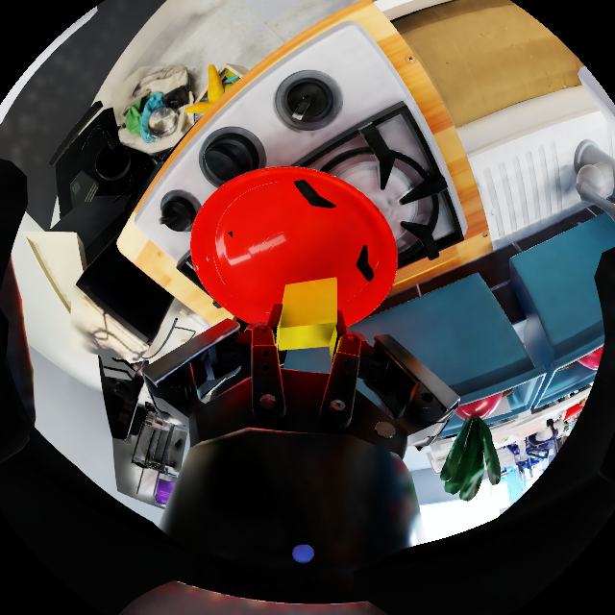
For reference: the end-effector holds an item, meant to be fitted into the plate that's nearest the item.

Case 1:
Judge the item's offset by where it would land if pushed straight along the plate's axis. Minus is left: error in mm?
18.6 mm
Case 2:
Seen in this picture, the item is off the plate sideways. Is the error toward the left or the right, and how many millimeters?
Toward the right, 18.6 mm
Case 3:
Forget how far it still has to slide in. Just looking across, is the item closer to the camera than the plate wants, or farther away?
closer
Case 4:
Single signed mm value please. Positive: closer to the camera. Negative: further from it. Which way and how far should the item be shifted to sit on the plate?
-5.1
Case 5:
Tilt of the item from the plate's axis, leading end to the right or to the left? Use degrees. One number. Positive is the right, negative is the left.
-1
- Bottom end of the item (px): (309, 293)
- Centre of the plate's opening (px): (289, 271)
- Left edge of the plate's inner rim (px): (193, 258)
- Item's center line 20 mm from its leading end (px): (307, 314)
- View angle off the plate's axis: 41°
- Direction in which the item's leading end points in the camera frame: [0.07, -0.76, 0.64]
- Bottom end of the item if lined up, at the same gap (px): (284, 294)
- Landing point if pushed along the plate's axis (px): (311, 270)
